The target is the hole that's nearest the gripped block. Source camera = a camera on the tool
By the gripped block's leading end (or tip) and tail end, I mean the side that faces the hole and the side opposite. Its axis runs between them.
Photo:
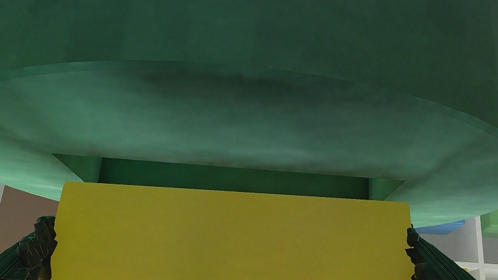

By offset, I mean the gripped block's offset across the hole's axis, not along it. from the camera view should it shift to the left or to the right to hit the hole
to the left

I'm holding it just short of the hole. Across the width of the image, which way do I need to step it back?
To the left.

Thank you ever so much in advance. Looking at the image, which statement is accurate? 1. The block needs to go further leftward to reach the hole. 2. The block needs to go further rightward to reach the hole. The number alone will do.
1

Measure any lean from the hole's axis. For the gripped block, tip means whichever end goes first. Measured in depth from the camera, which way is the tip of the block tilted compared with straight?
Away from the camera

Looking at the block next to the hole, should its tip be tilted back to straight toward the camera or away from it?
Its tip should be tilted back toward the camera.

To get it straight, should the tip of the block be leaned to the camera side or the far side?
Lean it 9° to the camera side.
